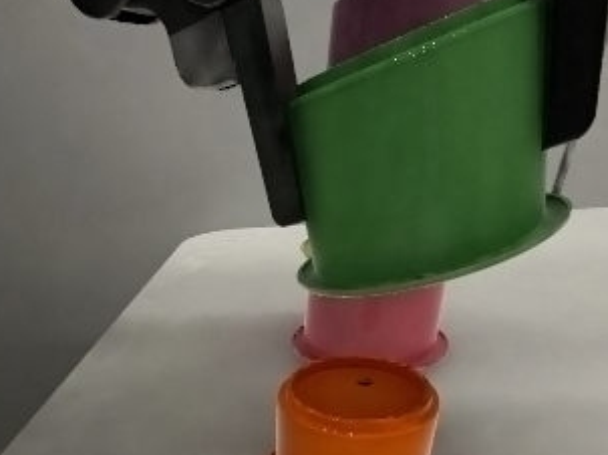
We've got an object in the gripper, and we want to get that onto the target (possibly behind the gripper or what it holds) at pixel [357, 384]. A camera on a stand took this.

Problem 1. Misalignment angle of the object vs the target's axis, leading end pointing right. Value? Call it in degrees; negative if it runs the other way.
14
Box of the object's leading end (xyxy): [299, 201, 571, 300]
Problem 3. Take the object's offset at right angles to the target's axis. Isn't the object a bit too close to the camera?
No
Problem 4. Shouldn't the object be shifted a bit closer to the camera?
Yes
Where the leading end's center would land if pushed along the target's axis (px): (397, 374)
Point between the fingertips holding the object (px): (414, 189)
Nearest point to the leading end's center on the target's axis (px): (371, 257)
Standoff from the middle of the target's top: 31.2 mm
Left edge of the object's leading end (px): (300, 277)
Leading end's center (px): (419, 248)
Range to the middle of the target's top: 13.0 cm
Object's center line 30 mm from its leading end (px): (405, 86)
